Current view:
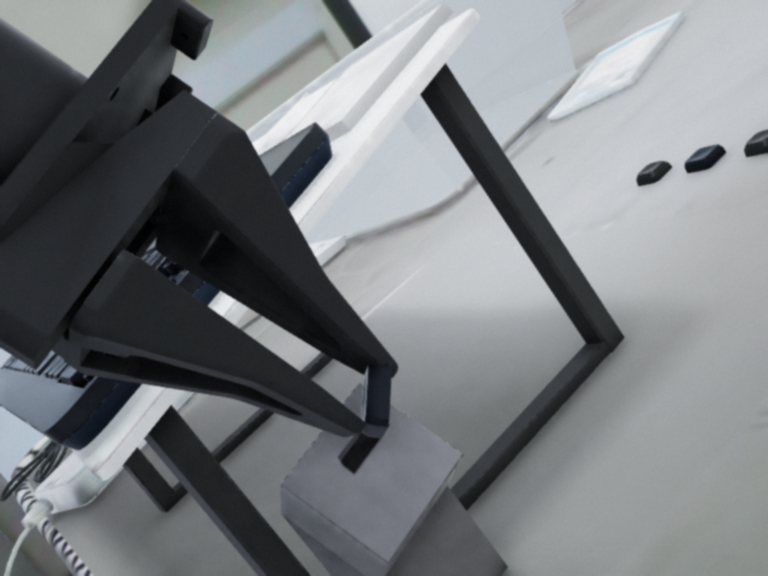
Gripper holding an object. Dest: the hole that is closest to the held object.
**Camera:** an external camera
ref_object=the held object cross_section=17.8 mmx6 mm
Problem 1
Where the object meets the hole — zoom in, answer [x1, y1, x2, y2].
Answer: [310, 340, 470, 500]
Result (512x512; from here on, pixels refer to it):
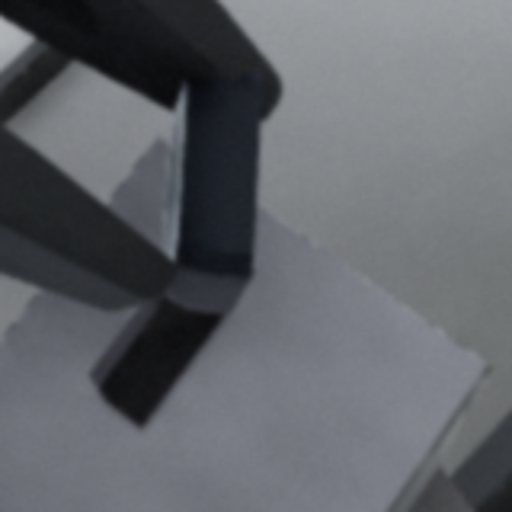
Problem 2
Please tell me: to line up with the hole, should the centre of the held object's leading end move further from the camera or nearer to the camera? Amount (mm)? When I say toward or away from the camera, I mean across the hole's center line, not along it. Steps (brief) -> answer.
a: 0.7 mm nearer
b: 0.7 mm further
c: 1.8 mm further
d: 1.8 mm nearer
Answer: Leading end at (198, 214), hole at (169, 327)
Gap along the axis ≈ 26.9 mm
Pushed straight in, it lands at (177, 310)
Its miss has a component of 18.6 px further from the camera
Scale that way ≈ 10.33 px/mm
Offset = 18.6 / 10.33 = 1.8 mm
Answer: d
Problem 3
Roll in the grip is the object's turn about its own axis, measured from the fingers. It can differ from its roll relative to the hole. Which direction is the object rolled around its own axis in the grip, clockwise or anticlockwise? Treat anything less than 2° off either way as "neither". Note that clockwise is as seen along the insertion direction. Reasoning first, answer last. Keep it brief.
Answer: Across its leading end, its midline runs from (163, 212) to (233, 217)
Square in the fingers, that would run from (168, 197) to (228, 232)
So it's rolled about 27° anticlockwise
Answer: anticlockwise
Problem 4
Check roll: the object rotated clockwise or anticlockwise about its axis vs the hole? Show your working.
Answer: Across its leading end, its midline runs from (163, 212) to (233, 217)
Matched to the hole, that would run from (170, 194) to (226, 235)
So it's rolled about 32° anticlockwise
Answer: anticlockwise
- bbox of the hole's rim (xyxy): [94, 243, 255, 429]
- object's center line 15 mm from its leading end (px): (216, 173)
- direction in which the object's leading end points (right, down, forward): [-0.11, 0.34, 0.93]
